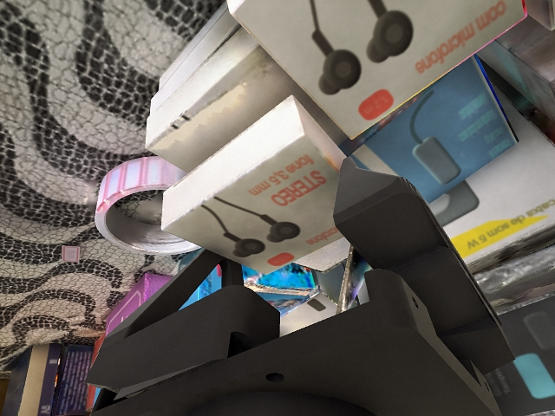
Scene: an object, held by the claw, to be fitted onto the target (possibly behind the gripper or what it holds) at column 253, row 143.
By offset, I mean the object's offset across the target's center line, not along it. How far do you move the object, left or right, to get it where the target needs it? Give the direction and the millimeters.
4.5 mm left
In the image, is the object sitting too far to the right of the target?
Yes
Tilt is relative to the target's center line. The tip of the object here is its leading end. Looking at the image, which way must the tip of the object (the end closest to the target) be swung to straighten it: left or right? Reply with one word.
left
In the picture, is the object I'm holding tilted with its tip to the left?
No
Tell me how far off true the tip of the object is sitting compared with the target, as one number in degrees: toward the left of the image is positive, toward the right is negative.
-2°
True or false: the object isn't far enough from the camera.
False
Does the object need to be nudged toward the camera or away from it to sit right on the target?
Toward it
